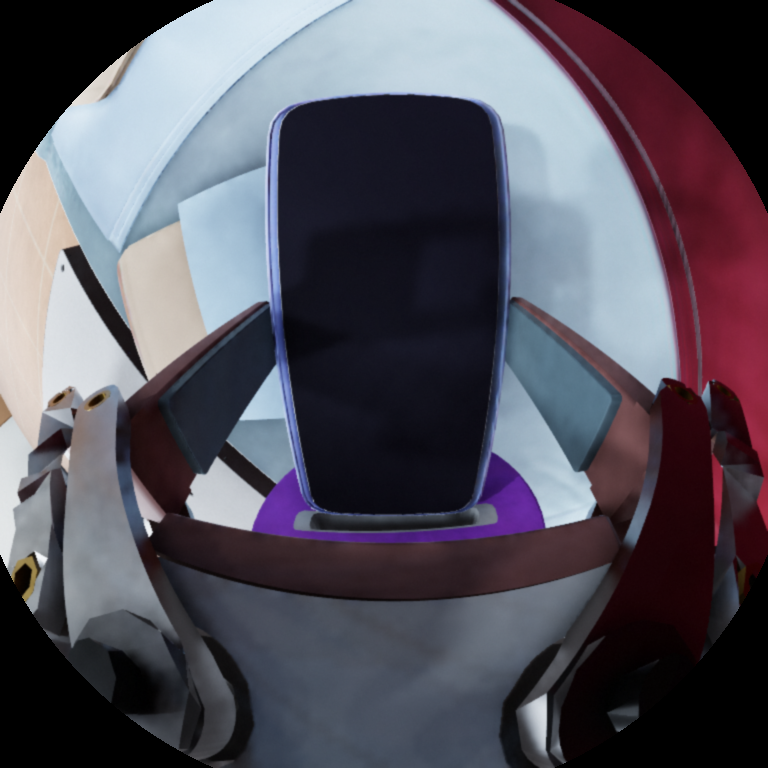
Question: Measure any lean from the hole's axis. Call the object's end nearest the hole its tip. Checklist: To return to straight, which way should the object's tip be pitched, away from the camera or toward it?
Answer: The tip should be pitched 7° away from the camera.
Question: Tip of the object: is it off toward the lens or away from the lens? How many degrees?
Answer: Toward the lens, 7°
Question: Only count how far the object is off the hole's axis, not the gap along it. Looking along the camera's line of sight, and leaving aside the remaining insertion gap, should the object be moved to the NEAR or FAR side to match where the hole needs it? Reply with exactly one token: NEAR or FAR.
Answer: NEAR
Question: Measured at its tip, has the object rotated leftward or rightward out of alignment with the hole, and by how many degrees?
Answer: Leftward, 6°
